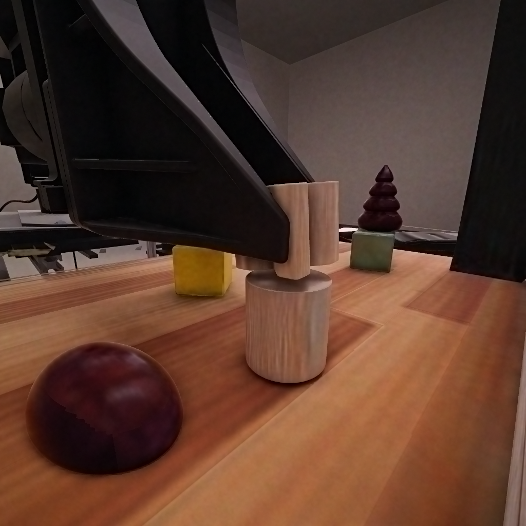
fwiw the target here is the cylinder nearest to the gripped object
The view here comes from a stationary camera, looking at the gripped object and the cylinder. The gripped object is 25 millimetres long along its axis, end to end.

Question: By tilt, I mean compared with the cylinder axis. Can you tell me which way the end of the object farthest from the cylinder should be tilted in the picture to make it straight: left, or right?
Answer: Right

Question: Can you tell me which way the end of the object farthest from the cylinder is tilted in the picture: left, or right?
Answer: Left
